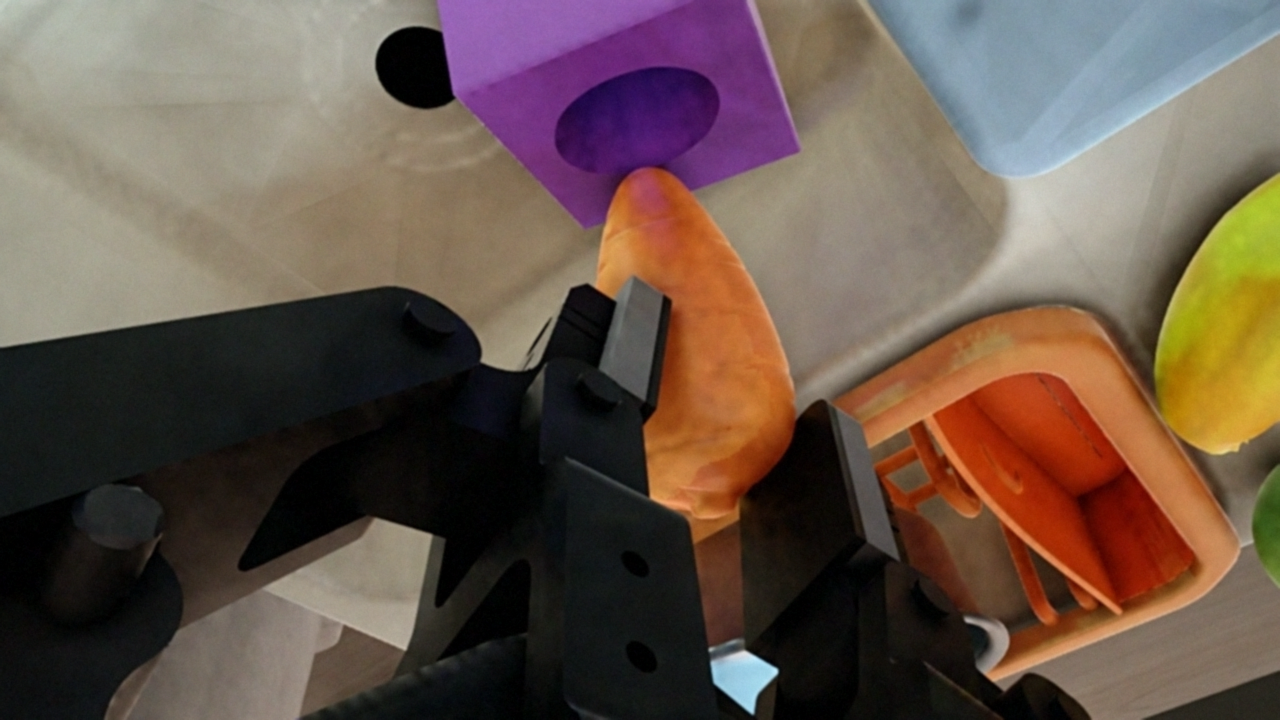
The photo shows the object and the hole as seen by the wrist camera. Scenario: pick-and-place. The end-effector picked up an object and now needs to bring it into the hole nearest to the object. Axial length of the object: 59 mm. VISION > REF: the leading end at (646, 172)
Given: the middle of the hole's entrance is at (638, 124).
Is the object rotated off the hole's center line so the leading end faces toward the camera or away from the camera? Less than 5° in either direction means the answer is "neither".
neither
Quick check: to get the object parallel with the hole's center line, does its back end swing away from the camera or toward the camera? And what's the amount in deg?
toward, 4°
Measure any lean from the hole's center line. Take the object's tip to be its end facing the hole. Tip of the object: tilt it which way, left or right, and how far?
2° to the left
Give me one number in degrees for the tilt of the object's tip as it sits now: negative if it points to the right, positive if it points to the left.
-2°
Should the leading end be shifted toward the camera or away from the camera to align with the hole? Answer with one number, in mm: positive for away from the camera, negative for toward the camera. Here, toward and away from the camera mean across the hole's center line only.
-13.9
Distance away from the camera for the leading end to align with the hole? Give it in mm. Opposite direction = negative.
-13.9
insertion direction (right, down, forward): [-0.21, -0.92, 0.34]
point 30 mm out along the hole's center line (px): (680, 297)
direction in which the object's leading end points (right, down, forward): [-0.19, -0.94, 0.27]
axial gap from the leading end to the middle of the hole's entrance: 0.3 mm
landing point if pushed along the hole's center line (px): (645, 170)
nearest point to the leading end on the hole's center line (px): (638, 126)
